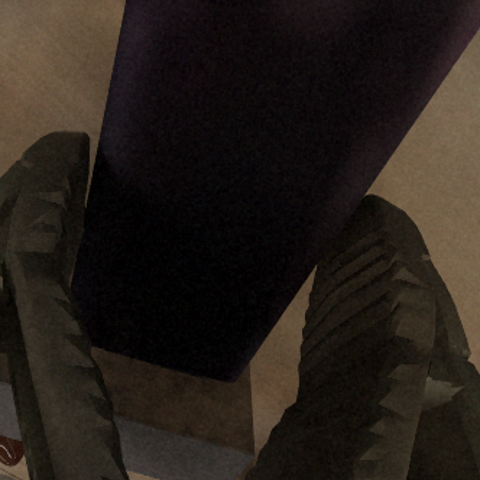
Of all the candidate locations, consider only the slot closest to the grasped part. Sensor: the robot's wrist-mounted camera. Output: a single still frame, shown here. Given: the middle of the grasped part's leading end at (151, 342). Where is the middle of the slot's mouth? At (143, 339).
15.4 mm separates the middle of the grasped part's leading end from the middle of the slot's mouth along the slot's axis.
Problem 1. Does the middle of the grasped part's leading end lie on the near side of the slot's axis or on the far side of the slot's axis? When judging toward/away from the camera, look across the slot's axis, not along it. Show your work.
Leading end at (151, 342), slot at (143, 339)
Gap along the axis ≈ 15.4 mm
Pushed straight in, it lands at (140, 368)
Its miss has a component of 27.6 px to the near side
Scale that way ≈ 1.93 px/mm
Offset = 27.6 / 1.93 = 14.3 mm
=> near side
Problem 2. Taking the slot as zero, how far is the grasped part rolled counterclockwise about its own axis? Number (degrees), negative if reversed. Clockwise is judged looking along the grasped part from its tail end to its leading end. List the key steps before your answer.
Across its leading end, its midline runs from (69, 320) to (232, 364)
Matched to the slot, that would run from (69, 319) to (232, 365)
So it's rolled about 1° counterclockwise
=> +1
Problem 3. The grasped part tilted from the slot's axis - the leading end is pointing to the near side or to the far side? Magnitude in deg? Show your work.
Leading end at (151, 342)
50 mm back along its center line: (197, 233)
If it were straight, that would be at (198, 231)
The difference has a component of 2.3 px to the near side
At about 1.86 px/mm, that's 2.3 / 1.86 = 1.2 mm
Its tail end leans asin(1.2 / 50) = 1° that way, so its leading end points to the far side
=> far side, 1°
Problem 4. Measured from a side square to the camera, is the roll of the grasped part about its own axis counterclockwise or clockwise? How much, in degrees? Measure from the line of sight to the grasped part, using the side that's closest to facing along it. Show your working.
Across its leading end, its midline runs from (69, 320) to (232, 364)
Square to the camera, that would run from (74, 309) to (231, 376)
So it's rolled about 11° counterclockwise
=> counterclockwise, 11°
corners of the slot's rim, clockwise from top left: (75, 298), (218, 340), (217, 383), (60, 337)
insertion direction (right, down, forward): [-0.25, 0.73, 0.64]
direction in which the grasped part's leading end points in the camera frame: [-0.24, 0.71, 0.66]
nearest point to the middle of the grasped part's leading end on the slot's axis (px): (153, 313)
